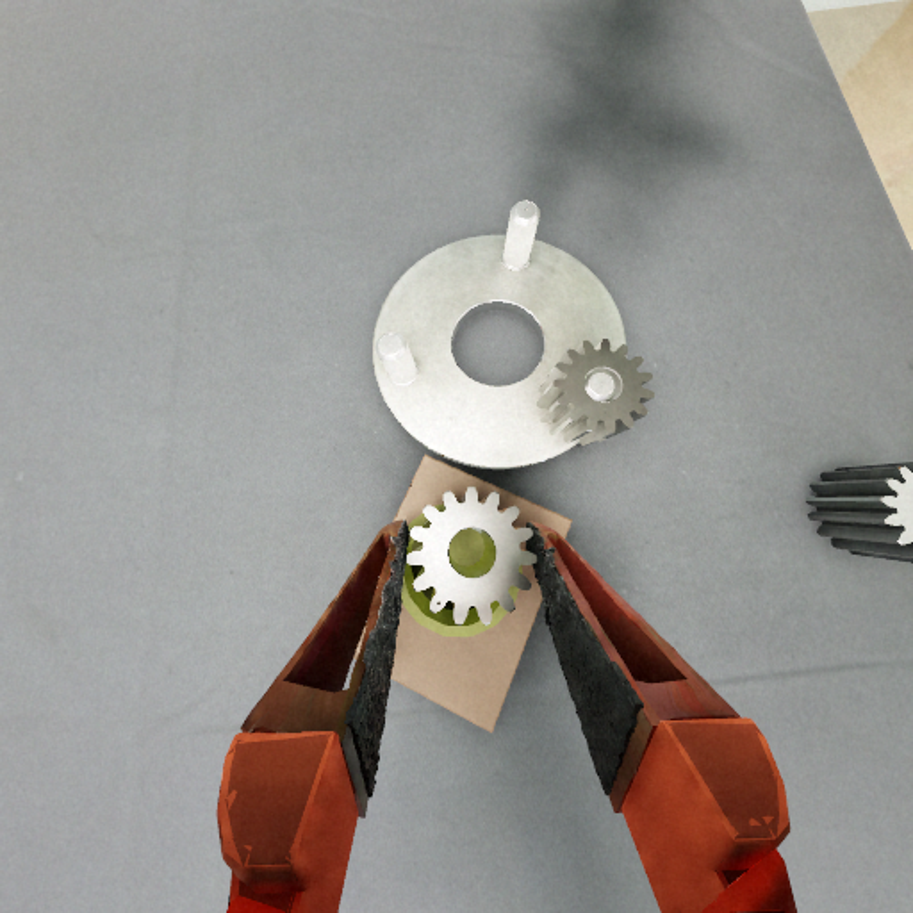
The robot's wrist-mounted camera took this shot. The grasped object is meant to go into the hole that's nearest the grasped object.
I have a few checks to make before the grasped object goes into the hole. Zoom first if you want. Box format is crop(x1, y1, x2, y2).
crop(320, 400, 610, 690)
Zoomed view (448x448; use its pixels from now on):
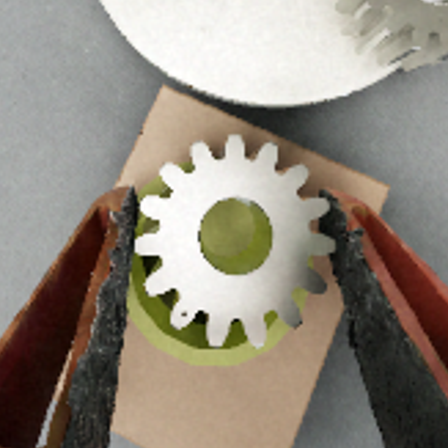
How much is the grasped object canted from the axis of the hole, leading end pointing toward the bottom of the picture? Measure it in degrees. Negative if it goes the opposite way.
+6
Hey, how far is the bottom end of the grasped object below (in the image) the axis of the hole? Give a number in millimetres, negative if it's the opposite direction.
-8.7
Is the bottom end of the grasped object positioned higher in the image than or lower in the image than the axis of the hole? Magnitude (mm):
8.7 mm higher
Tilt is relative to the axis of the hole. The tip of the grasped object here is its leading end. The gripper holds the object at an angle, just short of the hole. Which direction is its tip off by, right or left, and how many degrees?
Left, 4 degrees
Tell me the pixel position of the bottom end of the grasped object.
[226, 226]
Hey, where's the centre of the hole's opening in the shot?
[212, 258]
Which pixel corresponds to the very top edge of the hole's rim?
[212, 171]
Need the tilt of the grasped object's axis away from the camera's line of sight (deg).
6
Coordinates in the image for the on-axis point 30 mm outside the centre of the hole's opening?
[208, 296]
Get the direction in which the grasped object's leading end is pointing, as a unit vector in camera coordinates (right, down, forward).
[-0.04, 0.26, 0.97]
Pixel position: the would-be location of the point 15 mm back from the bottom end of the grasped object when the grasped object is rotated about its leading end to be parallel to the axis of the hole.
[226, 237]
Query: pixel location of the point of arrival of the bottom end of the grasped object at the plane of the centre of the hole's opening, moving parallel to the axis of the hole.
[226, 224]
